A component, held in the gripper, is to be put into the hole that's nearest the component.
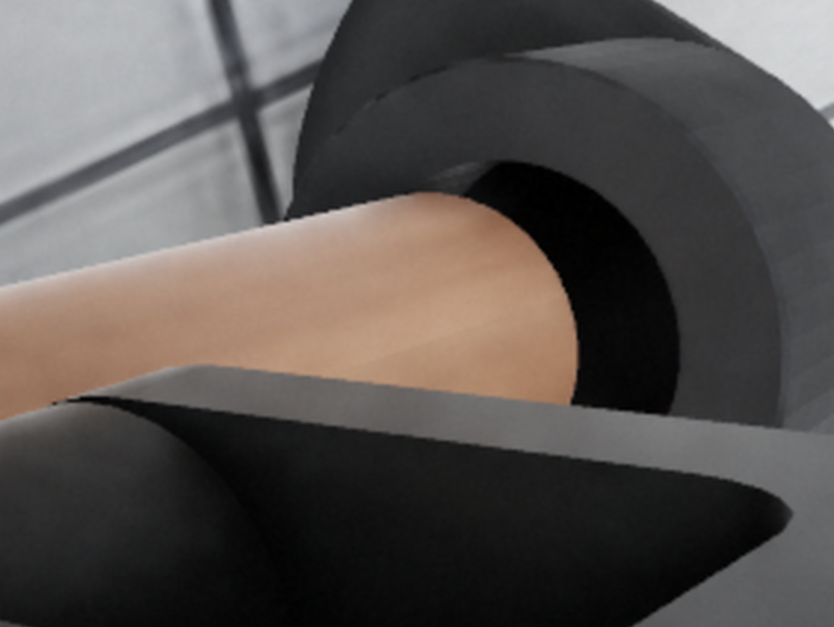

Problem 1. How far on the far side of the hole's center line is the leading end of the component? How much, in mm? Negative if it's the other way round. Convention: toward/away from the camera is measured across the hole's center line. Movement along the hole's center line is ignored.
4

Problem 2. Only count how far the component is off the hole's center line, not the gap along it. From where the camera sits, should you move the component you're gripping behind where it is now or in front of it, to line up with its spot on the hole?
In front

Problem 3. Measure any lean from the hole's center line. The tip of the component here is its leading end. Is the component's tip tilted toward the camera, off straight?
Yes.

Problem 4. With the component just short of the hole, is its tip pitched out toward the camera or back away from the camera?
Out toward the camera
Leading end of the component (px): [448, 338]
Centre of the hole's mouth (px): [505, 338]
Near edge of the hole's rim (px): [665, 277]
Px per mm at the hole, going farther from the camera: 10.4
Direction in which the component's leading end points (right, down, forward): [0.65, -0.16, 0.74]
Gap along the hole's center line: 1 mm
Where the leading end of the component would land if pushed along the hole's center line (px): [455, 336]
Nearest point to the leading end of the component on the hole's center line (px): [498, 341]
